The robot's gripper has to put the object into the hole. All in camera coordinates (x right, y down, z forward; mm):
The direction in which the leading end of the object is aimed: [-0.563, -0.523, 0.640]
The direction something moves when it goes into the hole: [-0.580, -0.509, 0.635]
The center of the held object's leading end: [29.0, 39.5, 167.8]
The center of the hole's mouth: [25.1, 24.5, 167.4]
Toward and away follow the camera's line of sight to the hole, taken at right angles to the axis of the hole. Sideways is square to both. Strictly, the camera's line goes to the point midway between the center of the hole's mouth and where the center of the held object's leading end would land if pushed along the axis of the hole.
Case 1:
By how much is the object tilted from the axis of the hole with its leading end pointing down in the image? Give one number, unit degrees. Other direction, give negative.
-1.3

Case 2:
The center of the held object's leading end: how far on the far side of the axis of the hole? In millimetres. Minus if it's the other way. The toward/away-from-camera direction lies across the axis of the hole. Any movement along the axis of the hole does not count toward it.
8.8

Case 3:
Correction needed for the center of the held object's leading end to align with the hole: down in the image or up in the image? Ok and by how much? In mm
8.4 mm up
